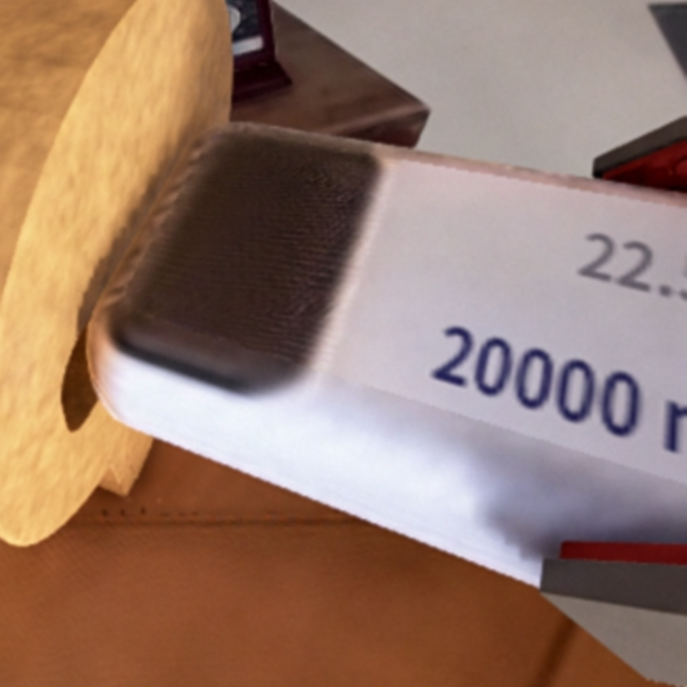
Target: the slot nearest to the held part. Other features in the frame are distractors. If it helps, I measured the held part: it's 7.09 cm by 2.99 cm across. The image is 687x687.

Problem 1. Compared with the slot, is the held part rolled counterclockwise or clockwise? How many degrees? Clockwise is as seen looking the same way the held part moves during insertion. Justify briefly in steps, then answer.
Across its leading end, its midline runs from (81, 358) to (188, 167)
Matched to the slot, that would run from (81, 358) to (188, 167)
So it's rolled about 0°
Answer: 0°
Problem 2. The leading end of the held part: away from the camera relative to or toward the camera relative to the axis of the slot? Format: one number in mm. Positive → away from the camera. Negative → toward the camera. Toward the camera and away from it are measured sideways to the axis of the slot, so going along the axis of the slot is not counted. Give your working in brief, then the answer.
Leading end at (139, 254), slot at (135, 288)
Gap along the axis ≈ 0.8 mm
Pushed straight in, it lands at (136, 253)
Its miss has a component of 10.5 px toward the camera
Scale that way ≈ 1.24 px/mm
Offset = 10.5 / 1.24 = 8.5 mm
Answer: -8.5
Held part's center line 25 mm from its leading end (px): (258, 286)
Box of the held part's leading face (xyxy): [79, 142, 188, 375]
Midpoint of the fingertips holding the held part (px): (574, 383)
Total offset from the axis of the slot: 11.3 mm
